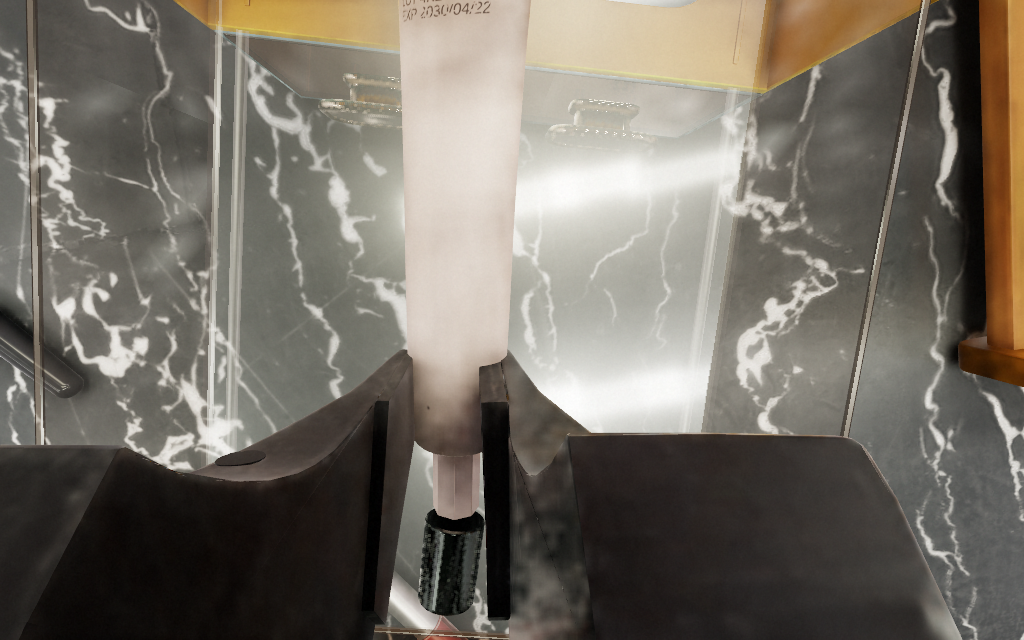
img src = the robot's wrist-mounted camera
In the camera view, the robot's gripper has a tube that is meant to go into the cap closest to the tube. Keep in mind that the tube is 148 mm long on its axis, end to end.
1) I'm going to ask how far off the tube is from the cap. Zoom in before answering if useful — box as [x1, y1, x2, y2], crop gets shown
[350, 370, 570, 590]
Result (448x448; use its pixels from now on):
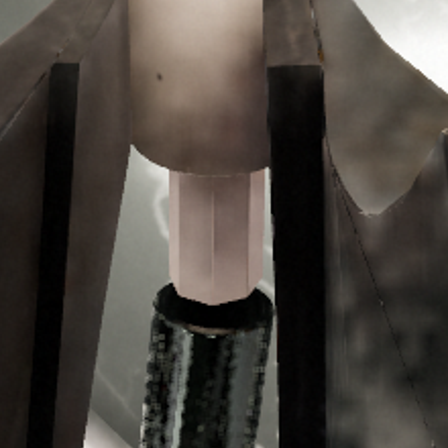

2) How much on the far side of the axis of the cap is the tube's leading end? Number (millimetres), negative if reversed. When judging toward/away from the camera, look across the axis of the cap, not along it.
-1.6

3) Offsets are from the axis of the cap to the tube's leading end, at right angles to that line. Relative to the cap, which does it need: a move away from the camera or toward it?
away

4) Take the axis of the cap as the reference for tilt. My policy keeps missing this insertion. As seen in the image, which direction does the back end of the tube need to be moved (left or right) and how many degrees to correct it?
Right, 5.2 degrees

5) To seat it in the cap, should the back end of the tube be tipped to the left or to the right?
right

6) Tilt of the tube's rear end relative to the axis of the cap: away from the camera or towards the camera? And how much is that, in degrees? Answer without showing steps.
towards, 10.9°

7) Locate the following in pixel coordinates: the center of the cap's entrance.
[214, 303]

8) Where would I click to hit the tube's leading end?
[216, 275]

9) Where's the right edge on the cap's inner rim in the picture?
[265, 308]

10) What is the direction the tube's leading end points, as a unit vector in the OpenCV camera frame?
[-0.04, 0.95, 0.30]

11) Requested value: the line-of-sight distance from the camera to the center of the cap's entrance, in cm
17.0 cm

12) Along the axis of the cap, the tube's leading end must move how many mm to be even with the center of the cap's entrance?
5.0 mm

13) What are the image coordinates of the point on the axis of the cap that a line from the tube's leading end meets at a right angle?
[218, 270]

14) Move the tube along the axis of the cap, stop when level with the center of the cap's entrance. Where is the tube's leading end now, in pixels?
[212, 308]

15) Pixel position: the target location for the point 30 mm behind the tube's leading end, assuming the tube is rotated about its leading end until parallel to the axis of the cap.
[240, 69]

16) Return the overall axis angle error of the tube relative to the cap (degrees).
12.0°
